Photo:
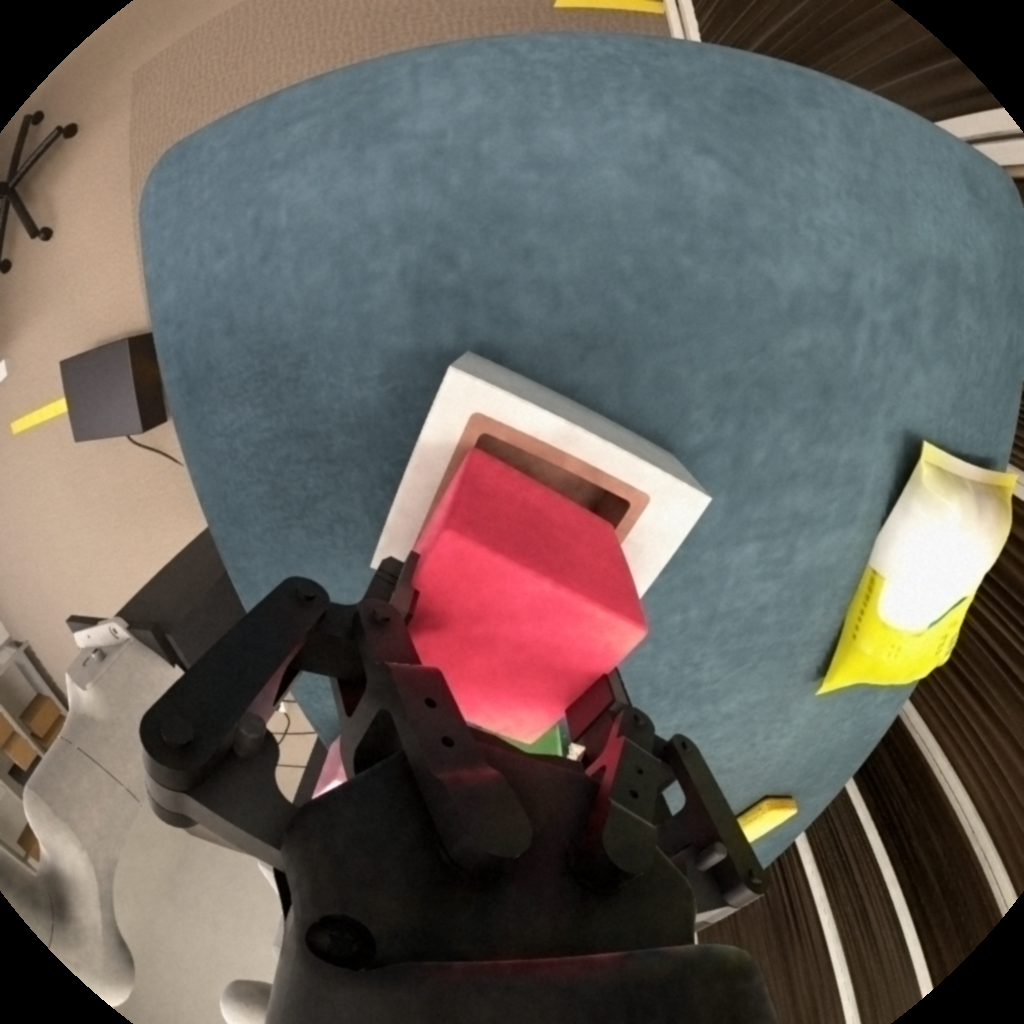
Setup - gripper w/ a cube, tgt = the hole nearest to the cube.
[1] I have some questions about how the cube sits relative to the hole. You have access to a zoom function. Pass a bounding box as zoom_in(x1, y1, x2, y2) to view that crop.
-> zoom_in(330, 310, 770, 750)
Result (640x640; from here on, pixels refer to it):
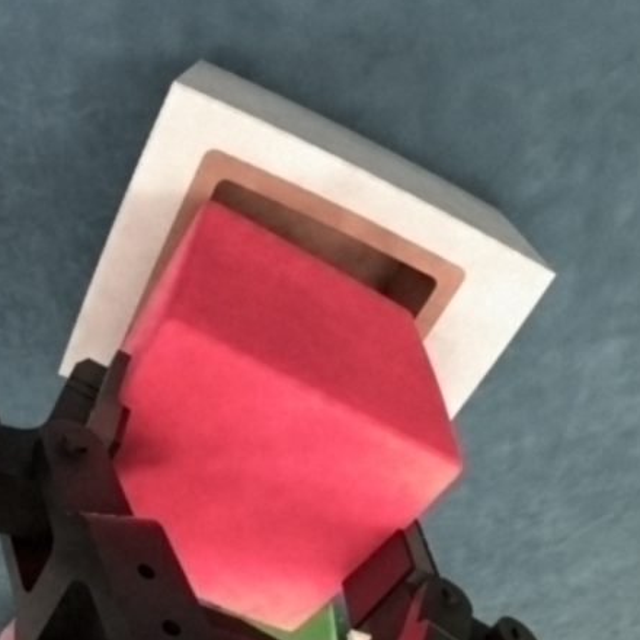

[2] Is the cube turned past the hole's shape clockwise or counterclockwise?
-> clockwise

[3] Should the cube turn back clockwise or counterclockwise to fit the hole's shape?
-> counterclockwise

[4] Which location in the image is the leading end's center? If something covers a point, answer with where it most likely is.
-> (254, 344)

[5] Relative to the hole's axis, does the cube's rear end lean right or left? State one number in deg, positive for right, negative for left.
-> -0.3

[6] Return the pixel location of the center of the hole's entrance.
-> (279, 327)

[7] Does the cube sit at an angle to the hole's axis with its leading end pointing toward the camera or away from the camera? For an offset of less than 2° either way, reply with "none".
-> none

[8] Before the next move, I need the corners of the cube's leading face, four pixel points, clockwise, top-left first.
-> (208, 195), (413, 311), (291, 461), (108, 374)

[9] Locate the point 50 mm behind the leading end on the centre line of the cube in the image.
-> (245, 453)

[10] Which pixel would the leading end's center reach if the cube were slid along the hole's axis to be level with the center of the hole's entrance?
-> (254, 341)

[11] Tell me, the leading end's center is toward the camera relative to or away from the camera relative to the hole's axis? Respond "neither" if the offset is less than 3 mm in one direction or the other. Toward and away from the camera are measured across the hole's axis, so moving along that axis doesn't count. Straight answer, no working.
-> away

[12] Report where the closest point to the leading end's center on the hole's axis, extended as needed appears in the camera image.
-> (279, 331)

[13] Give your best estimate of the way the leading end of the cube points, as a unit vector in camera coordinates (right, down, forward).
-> [0.03, -0.45, 0.89]

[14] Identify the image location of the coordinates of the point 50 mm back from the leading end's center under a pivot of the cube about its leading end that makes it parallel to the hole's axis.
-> (246, 451)
